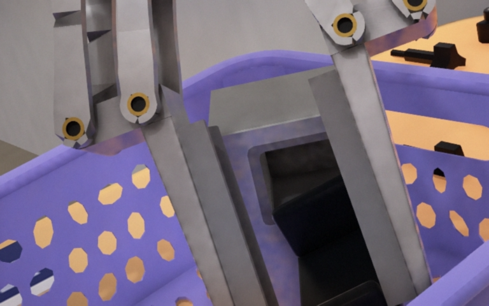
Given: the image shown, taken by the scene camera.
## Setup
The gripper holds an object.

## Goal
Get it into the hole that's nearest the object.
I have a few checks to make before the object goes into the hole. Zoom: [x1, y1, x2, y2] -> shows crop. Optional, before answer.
[200, 56, 450, 306]
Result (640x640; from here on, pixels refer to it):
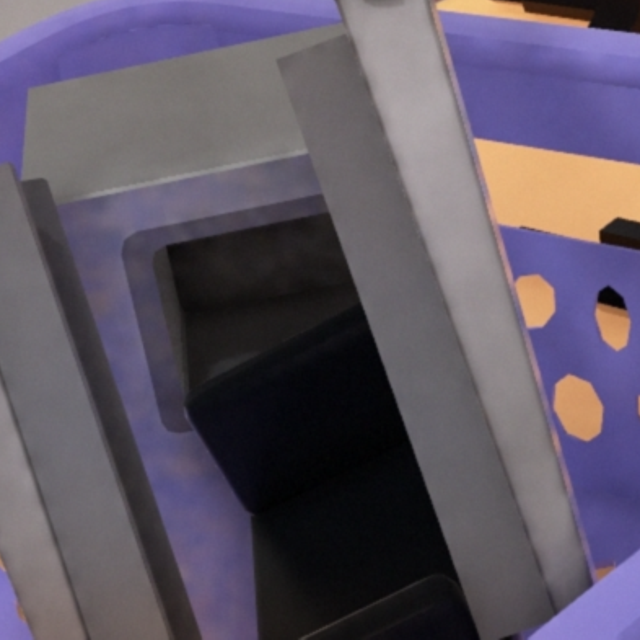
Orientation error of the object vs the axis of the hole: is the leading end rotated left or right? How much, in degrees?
Right, 1°
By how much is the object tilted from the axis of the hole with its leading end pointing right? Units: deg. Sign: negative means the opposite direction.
1
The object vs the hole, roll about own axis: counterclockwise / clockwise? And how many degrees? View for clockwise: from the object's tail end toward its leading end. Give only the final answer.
Counterclockwise, 17°
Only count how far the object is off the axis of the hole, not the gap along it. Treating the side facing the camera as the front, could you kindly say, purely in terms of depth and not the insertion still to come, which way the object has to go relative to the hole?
Toward the front
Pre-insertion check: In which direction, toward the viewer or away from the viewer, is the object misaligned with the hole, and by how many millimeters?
Away from the viewer, 13.2 mm
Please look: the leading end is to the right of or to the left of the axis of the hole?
Right
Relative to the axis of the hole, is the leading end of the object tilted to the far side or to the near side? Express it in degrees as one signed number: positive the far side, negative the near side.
1
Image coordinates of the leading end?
[328, 405]
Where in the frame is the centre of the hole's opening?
[291, 307]
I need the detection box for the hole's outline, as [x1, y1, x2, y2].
[148, 197, 432, 413]
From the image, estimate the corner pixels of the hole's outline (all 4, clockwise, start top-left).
[148, 248], [399, 197], [432, 364], [187, 413]
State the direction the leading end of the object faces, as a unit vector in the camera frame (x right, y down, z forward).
[0.02, -0.39, 0.92]
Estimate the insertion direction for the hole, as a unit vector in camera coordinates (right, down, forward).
[0.00, -0.40, 0.92]
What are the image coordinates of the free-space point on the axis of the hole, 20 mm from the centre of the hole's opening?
[301, 380]
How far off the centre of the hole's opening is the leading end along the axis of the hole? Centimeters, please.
0.13 cm
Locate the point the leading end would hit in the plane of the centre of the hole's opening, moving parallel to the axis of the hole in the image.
[327, 400]
